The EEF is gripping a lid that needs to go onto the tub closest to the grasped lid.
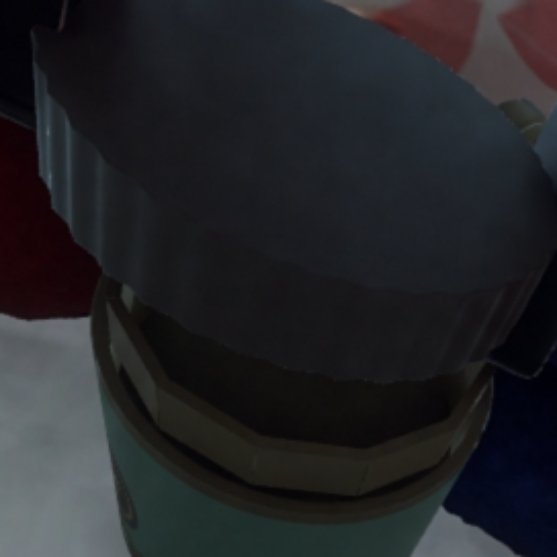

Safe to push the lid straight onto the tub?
No. Swing the lid's top 3.5° left and 9.6° to the near side, pivoting on its lower end. Shift the lid 2.6 mm right and 4.2 mm to the near side. Then push it straight on.
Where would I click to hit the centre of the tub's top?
(318, 294)
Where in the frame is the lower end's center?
(307, 210)
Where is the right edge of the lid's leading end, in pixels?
(521, 287)
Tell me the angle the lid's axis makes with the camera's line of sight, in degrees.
59.0
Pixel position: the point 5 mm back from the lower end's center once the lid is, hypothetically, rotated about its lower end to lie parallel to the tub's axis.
(314, 167)
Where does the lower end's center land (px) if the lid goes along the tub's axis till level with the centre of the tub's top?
(299, 260)
